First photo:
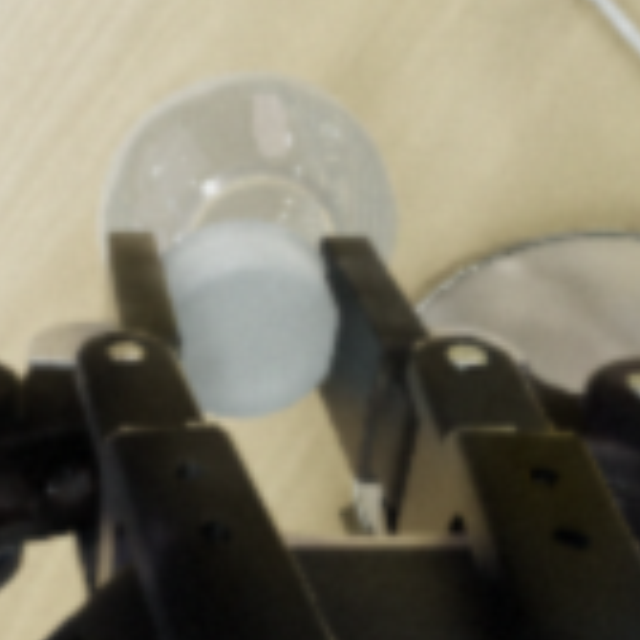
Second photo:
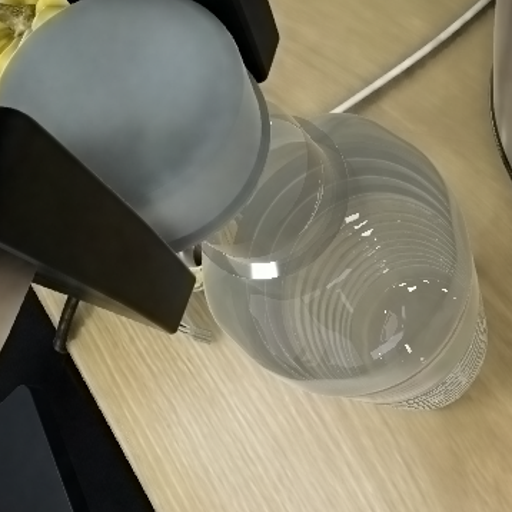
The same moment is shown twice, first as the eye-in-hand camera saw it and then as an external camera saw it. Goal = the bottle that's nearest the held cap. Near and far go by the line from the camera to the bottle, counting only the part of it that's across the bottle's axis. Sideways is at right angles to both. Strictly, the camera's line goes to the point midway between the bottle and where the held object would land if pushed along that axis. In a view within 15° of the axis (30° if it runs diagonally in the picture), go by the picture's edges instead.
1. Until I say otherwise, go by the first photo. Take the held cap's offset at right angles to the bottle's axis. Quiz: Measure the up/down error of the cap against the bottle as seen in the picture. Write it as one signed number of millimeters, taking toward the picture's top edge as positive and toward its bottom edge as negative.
-4.2 mm
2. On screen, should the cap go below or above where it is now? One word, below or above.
above
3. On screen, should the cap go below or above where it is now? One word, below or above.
above
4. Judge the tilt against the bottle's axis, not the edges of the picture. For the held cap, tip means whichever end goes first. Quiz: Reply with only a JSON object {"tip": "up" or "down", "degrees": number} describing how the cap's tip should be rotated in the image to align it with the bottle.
{"tip": "down", "degrees": 18}
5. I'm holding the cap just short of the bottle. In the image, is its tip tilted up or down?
Up
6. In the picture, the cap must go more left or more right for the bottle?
More right
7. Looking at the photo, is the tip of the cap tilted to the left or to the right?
To the left.
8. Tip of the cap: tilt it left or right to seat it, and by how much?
Right by 6°
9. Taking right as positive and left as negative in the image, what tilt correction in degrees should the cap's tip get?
6°
